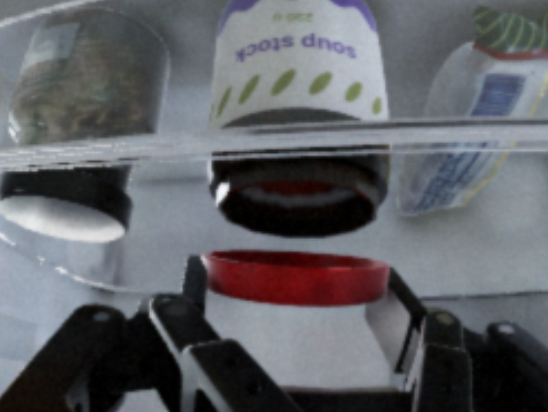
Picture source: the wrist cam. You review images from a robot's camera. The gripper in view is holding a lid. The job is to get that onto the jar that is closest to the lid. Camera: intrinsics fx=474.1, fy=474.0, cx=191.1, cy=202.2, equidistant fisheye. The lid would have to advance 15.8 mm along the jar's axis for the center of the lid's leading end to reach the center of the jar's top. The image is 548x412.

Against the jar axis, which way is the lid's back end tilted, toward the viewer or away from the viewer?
away
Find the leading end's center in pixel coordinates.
x=295, y=258
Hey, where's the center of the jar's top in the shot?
x=297, y=214
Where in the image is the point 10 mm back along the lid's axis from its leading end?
x=293, y=287
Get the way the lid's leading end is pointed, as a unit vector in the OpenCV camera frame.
[0.05, -1.00, 0.02]
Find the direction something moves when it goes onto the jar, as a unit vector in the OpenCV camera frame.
[0.12, -0.93, 0.36]
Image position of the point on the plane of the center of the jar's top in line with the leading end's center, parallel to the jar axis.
x=298, y=214
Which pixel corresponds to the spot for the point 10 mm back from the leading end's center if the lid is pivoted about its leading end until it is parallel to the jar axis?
x=294, y=286
